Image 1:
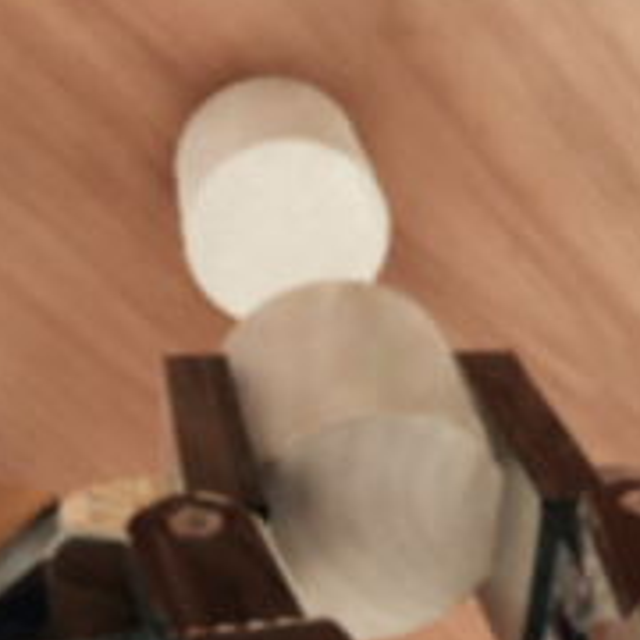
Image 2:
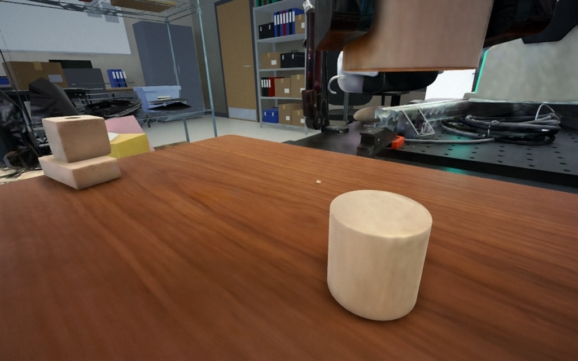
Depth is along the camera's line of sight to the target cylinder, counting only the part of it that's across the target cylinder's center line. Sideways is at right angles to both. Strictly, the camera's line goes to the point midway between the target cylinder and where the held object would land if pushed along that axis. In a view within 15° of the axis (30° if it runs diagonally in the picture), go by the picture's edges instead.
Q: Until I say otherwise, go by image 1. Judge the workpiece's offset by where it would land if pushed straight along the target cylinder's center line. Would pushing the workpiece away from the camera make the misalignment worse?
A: Yes

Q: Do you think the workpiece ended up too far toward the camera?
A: No
